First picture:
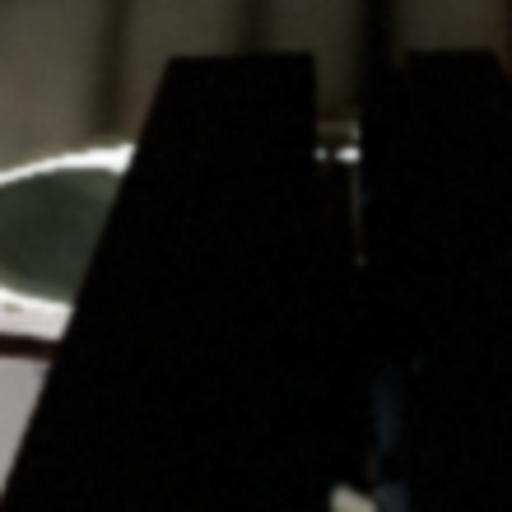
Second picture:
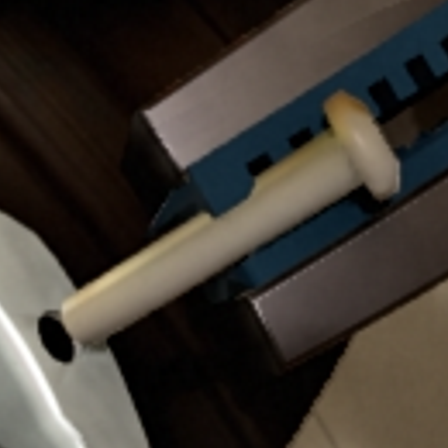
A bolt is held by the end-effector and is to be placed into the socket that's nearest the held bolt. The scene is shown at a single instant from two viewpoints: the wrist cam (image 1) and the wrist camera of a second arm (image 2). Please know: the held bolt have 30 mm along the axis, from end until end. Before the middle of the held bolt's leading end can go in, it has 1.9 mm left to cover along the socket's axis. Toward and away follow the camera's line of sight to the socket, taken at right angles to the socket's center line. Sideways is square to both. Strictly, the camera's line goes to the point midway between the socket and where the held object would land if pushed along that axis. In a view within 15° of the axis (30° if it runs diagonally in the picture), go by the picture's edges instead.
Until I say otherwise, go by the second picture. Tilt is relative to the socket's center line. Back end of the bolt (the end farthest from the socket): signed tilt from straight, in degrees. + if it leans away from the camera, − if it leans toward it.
20°
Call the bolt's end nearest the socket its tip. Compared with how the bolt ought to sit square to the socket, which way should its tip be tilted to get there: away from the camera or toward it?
Away from the camera
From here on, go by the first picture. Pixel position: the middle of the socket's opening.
x=330, y=142
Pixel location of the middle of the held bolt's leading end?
x=328, y=166
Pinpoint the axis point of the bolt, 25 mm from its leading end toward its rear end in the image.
x=339, y=465
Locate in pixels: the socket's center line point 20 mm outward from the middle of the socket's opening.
x=325, y=398
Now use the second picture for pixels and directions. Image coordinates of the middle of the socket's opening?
x=60, y=336
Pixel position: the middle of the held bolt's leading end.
x=72, y=326
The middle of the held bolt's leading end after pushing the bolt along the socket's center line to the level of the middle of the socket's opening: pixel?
x=59, y=335
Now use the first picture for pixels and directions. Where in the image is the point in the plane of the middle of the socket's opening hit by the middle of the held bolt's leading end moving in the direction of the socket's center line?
x=329, y=142
